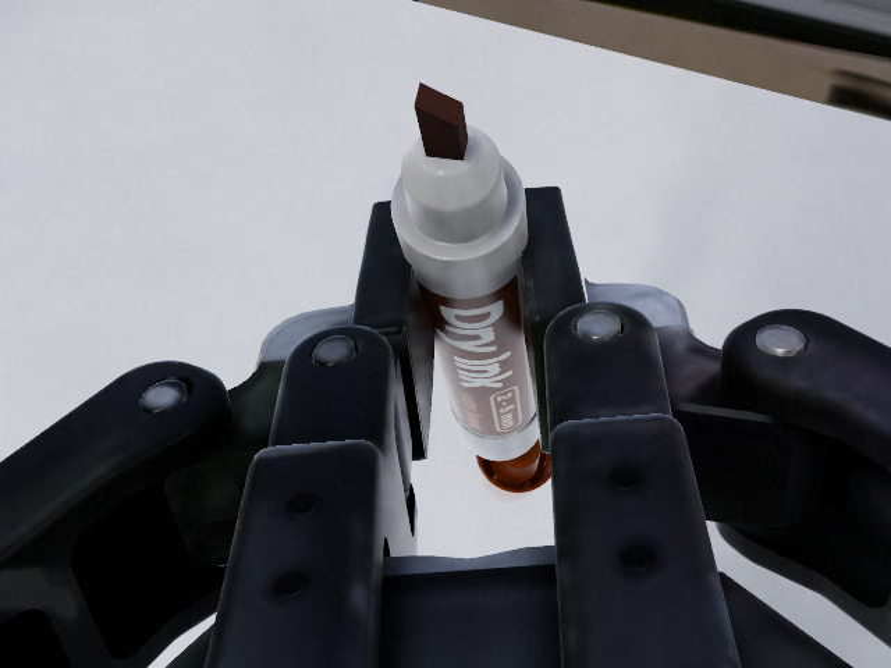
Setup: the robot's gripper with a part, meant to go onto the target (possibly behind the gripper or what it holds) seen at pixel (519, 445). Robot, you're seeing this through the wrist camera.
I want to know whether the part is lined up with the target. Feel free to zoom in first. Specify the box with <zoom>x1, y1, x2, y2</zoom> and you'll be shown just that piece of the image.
<zoom>420, 340, 580, 500</zoom>
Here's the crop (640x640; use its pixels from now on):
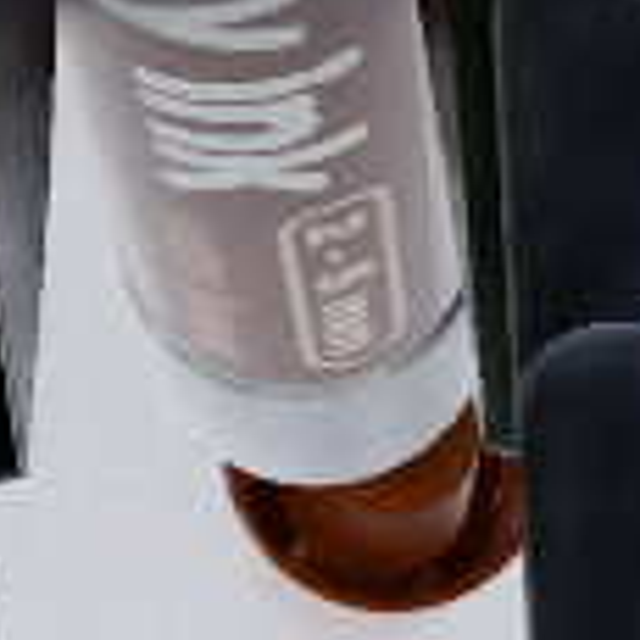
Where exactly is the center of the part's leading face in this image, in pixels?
[317, 321]
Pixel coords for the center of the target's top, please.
[395, 423]
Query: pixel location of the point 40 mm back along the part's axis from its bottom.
[264, 45]
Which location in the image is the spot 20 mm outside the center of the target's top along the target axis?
[427, 331]
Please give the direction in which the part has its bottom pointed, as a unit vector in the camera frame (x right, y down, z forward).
[0.11, 0.38, 0.92]
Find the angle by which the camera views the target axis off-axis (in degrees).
13°
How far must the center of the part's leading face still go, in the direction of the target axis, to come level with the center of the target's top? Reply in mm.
Can't tell exactly when looking along the axis: about 0 to 13 mm. A side view would settle it.
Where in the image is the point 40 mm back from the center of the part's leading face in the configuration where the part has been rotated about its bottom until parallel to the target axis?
[370, 95]
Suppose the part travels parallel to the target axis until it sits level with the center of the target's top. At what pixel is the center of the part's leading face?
[315, 329]
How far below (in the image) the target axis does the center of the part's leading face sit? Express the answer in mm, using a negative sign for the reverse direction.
-5.0
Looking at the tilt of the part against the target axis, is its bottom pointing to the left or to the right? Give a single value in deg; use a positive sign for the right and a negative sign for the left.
7
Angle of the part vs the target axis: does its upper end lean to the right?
No
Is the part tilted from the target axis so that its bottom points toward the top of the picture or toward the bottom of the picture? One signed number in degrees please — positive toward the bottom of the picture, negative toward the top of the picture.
3
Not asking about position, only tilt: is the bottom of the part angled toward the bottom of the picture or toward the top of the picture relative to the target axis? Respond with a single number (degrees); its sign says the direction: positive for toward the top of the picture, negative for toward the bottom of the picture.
-3
